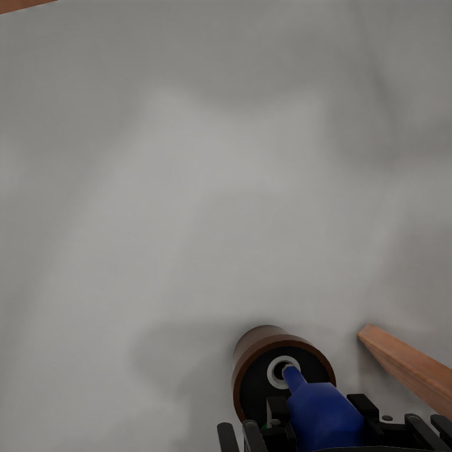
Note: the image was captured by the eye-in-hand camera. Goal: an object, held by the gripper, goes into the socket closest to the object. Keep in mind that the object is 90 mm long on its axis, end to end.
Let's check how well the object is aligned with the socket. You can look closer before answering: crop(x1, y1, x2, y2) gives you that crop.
crop(230, 330, 330, 430)
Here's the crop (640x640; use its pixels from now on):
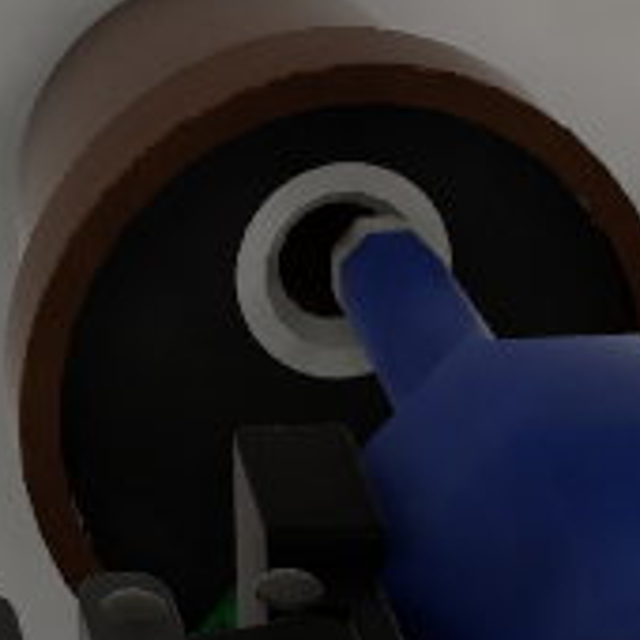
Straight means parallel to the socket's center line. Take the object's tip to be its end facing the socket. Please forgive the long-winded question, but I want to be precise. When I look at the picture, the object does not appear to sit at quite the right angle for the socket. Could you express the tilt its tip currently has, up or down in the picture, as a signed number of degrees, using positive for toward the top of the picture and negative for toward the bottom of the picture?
-6°
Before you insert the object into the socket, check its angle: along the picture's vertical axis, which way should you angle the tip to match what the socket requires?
Up
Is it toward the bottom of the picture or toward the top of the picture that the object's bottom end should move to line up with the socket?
Down
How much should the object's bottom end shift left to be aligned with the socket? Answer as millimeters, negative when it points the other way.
+2.9
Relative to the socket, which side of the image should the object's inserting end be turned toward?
Left
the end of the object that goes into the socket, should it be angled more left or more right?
left
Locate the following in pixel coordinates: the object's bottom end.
x=377, y=259
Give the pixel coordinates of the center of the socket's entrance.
x=344, y=270
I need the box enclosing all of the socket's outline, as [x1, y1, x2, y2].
[270, 196, 416, 344]
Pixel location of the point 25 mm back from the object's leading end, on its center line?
x=433, y=352
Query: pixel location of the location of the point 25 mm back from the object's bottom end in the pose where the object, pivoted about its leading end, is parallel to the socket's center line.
x=457, y=380
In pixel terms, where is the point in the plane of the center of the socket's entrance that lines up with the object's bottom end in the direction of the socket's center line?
x=372, y=252
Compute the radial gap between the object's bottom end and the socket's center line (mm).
3.3 mm
